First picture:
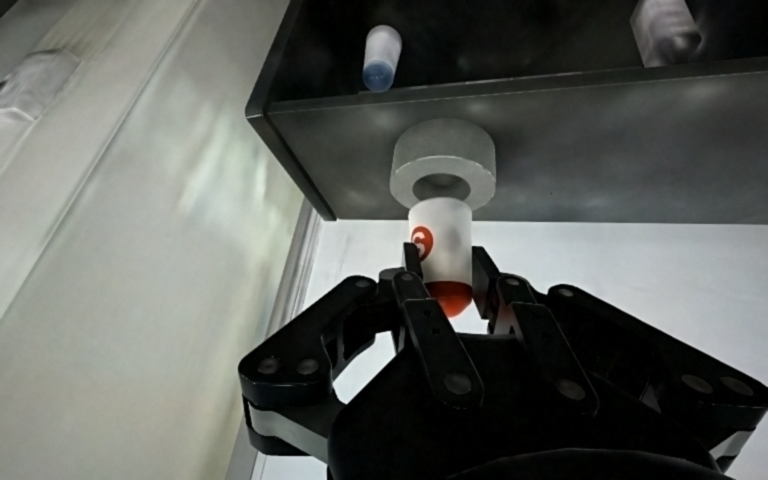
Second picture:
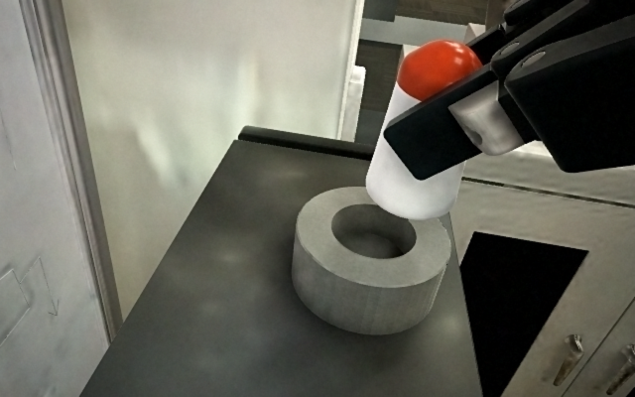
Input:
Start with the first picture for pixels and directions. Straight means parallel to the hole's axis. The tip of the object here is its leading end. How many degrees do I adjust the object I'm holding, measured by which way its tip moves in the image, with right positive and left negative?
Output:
5°

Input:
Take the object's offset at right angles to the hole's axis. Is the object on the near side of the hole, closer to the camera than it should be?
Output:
Yes

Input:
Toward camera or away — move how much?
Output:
10.5 mm away from the camera.

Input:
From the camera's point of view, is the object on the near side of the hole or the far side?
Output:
The near side.
